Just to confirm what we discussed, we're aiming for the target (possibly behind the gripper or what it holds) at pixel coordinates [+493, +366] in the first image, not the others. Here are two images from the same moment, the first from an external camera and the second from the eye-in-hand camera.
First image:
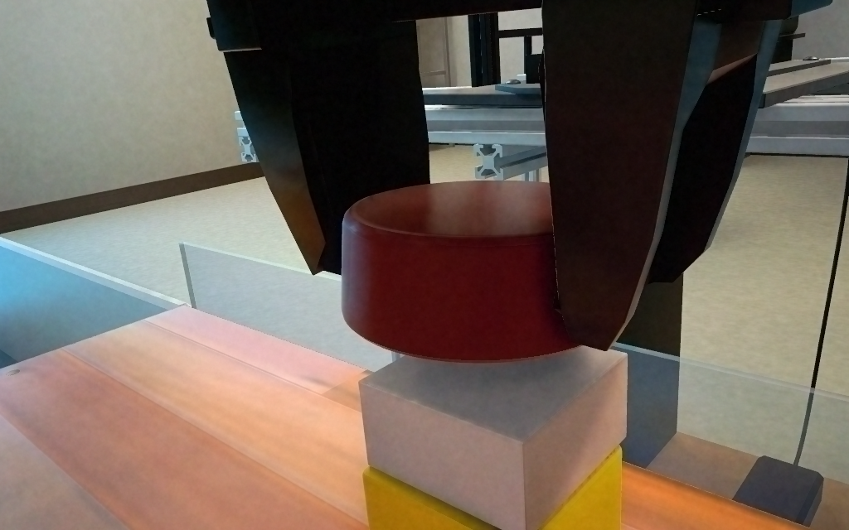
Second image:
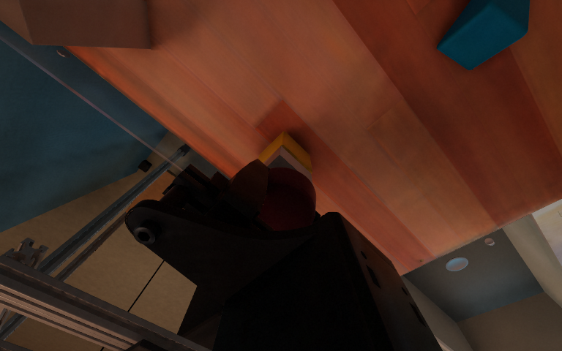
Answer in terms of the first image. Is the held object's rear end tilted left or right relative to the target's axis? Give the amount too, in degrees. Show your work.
Leading end at x=478, y=307
10 mm back along its center line: x=478, y=243
If it were straight, that would be at x=474, y=243
The difference has a component of 3.2 px right
At about 6.92 px/mm, that's 3.2 / 6.92 = 0.5 mm
Its rear end leans asin(0.5 / 10) = 3° that way, so its leading end points left
So: Right, 3°
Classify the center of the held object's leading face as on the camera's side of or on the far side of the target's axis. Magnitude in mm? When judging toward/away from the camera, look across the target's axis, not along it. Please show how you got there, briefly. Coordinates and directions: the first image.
The first image: leading end at x=478, y=307, target at x=493, y=366
The second image: leading end at x=282, y=196, target at x=280, y=184
Let g be the gap along the axis, d the offset away from the first image's camera, and s the offset to the right in the first image
s ≈ -1.8 mm
In the first image it looks 8.8 mm out along the axis: 0.89 g + 0.45 d = 8.8
In the second image it looks 7.0 mm out along the axis: 0.52 g + 0.85 d - 0.03 s = 7.0
Solving: g = 8.3 mm, d = 3.1 mm
So: Far side, 3.1 mm
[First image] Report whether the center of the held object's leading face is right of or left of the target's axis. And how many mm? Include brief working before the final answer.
Leading end at x=478, y=307, target at x=493, y=366
Gap along the axis ≈ 8.3 mm
Pushed straight on, it lands at x=481, y=357
Its miss has a component of 12.1 px left
Scale that way ≈ 6.65 px/mm
Offset = 12.1 / 6.65 = 1.8 mm
So: Left, 1.8 mm
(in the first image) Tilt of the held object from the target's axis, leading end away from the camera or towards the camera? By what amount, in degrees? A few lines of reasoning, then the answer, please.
If it were straight, the held object would be seen about 68° from end-on
It's seen about 69° from end-on
Its rear end leans 69 - 68 = 1° away from the camera, so its leading end points towards the camera
So: Towards, 1°
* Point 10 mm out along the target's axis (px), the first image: x=490, y=304
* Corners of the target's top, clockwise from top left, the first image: x=354, y=380, x=474, y=315, x=630, y=352, x=523, y=444
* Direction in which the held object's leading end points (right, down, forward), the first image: [0.03, 0.96, 0.29]
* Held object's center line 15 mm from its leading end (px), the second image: x=279, y=212
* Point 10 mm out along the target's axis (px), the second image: x=279, y=193
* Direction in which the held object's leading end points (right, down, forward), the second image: [0.10, -0.49, 0.87]
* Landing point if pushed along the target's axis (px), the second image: x=282, y=188
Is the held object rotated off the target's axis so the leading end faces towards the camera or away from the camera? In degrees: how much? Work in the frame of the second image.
Towards, 1°
